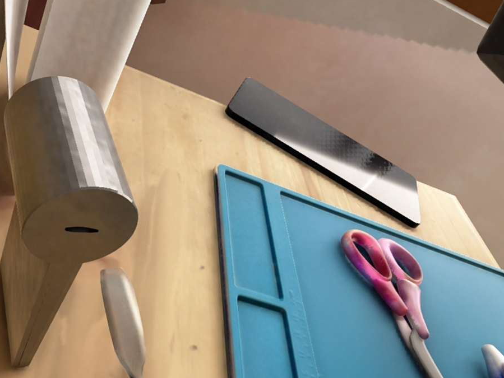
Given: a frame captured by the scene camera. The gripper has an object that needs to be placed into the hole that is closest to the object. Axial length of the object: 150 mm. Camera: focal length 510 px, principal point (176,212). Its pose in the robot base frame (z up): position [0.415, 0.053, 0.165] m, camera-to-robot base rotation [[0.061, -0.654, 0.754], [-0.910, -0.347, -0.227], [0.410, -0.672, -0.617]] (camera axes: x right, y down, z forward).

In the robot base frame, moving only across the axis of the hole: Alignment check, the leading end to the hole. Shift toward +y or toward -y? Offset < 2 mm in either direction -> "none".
+y
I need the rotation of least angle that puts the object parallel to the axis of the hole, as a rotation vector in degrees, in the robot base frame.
[0, 0, 0]
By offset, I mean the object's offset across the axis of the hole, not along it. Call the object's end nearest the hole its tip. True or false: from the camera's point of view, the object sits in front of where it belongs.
True
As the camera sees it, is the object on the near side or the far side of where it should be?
the near side
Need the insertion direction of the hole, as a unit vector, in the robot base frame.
[0.92, 0.39, 0.00]
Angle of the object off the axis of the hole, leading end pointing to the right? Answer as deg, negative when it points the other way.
0
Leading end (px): (111,268)
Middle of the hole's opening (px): (82,229)
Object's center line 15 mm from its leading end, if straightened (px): (127,323)
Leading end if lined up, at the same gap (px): (94,277)
